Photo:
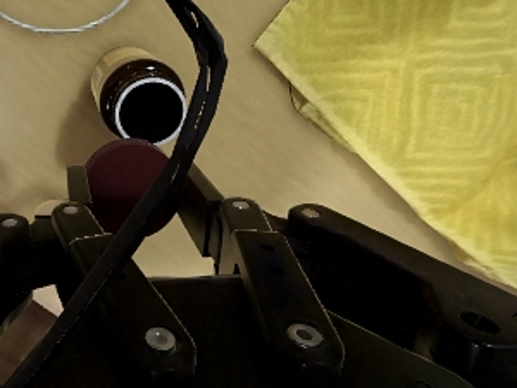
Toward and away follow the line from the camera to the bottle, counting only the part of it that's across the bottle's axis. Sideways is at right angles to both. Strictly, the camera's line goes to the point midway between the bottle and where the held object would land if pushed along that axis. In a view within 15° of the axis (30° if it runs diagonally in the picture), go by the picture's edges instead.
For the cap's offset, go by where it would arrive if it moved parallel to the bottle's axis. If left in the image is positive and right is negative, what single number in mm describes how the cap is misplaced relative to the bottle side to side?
+24.3 mm
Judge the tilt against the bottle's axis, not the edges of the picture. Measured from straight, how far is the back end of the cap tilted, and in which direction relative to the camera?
6°, toward the camera
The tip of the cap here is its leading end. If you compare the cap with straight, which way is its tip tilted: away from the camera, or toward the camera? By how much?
Away from the camera, 6 degrees
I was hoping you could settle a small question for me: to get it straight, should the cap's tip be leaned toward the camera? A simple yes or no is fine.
Yes
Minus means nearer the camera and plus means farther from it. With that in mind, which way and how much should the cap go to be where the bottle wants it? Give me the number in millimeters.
-11.2 mm
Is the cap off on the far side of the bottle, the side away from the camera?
Yes
